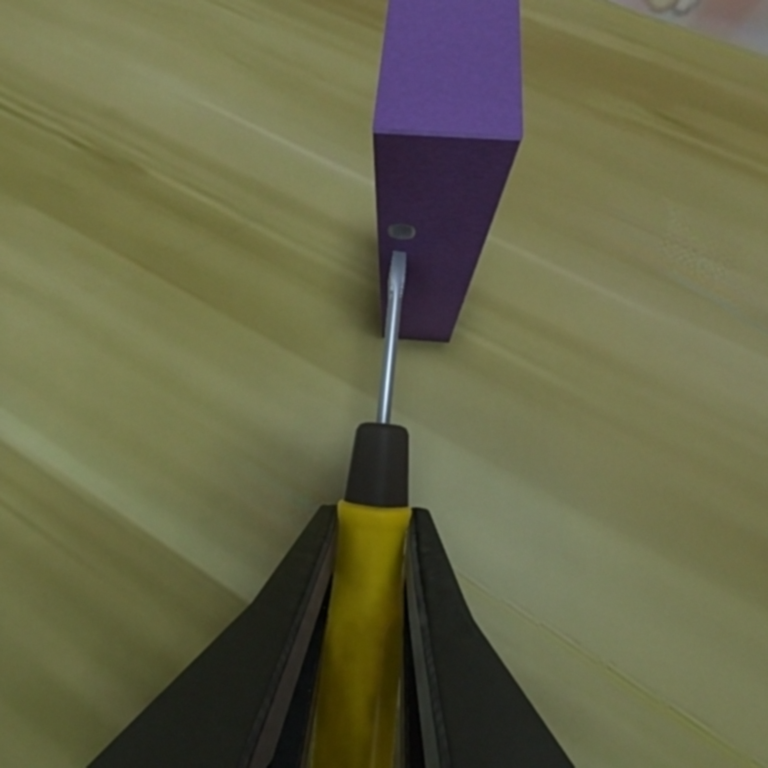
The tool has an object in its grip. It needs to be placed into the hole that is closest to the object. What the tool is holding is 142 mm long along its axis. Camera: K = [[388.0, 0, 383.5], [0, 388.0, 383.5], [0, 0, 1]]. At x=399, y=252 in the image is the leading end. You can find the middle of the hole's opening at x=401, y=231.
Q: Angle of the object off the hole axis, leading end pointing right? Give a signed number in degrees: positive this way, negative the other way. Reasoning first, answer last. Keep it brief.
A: Leading end at x=399, y=252
50 mm back along its center line: x=381, y=442
If it were straight, that would be at x=382, y=440
The difference has a component of 1.7 px left
At about 4.27 px/mm, that's 1.7 / 4.27 = 0.4 mm
Its rear end leans asin(0.4 / 50) = 0° that way
Answer: 0
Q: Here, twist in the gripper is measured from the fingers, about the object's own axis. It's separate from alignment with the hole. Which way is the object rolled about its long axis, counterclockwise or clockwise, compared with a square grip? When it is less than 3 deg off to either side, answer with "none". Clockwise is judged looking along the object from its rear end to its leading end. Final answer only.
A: Clockwise
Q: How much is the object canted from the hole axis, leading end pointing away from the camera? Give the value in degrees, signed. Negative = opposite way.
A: -8
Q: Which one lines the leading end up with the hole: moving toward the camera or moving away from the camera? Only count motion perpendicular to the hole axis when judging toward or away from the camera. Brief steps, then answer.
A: Leading end at x=399, y=252, hole at x=401, y=231
Gap along the axis ≈ 0.7 mm
Pushed straight in, it lands at x=399, y=250
Its miss has a component of 18.4 px away from the camera
Scale that way ≈ 2.56 px/mm
Offset = 18.4 / 2.56 = 7.2 mm
Answer: Toward
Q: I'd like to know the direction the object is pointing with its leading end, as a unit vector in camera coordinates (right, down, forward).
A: [0.10, -0.98, 0.16]
